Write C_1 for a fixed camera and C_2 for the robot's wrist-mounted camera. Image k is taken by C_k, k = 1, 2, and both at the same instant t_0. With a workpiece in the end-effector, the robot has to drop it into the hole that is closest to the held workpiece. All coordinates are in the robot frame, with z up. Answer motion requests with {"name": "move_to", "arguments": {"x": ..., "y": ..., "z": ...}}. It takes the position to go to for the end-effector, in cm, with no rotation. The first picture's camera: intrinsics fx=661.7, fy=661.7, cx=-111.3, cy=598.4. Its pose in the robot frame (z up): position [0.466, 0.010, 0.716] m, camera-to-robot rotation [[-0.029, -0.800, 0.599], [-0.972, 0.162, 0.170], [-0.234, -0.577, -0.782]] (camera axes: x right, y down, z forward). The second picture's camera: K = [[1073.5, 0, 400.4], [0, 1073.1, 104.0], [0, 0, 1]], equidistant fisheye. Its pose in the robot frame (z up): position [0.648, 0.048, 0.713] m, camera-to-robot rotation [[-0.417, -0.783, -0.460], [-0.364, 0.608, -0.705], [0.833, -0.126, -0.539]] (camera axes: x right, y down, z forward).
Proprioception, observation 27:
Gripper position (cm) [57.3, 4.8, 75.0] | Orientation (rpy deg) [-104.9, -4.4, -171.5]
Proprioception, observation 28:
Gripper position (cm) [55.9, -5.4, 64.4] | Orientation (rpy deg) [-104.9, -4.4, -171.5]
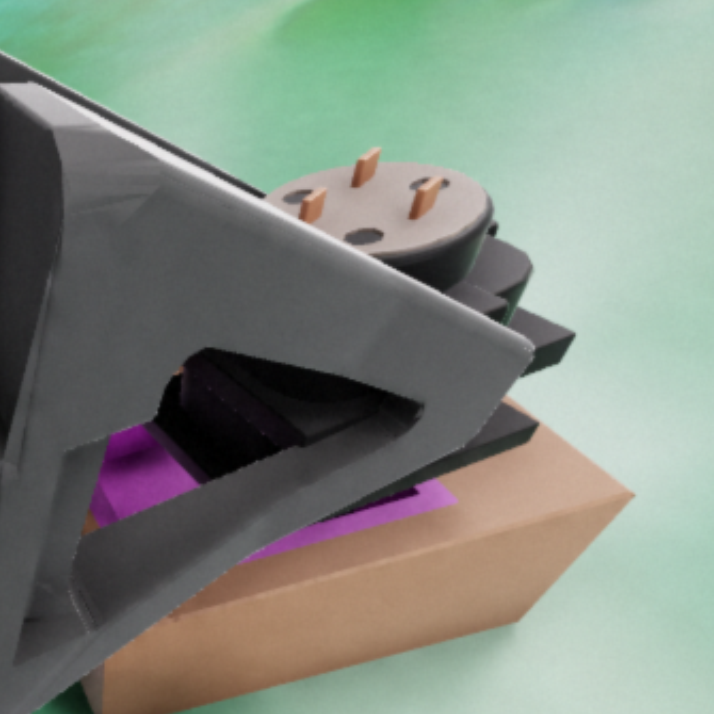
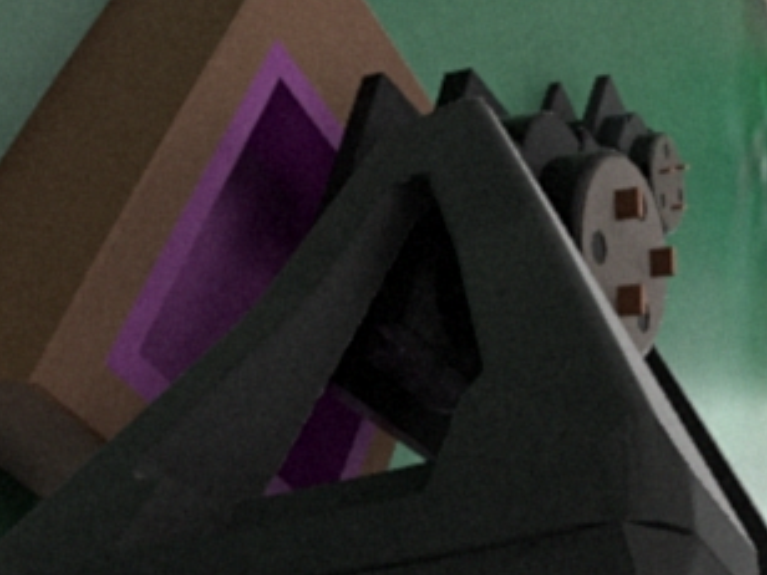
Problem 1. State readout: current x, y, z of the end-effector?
[55.9, -5.4, 64.4]
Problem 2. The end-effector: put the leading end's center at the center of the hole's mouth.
{"name": "move_to", "arguments": {"x": 56.5, "y": -4.4, "z": 63.5}}
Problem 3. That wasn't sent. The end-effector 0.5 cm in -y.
{"name": "move_to", "arguments": {"x": 55.9, "y": -5.9, "z": 64.4}}
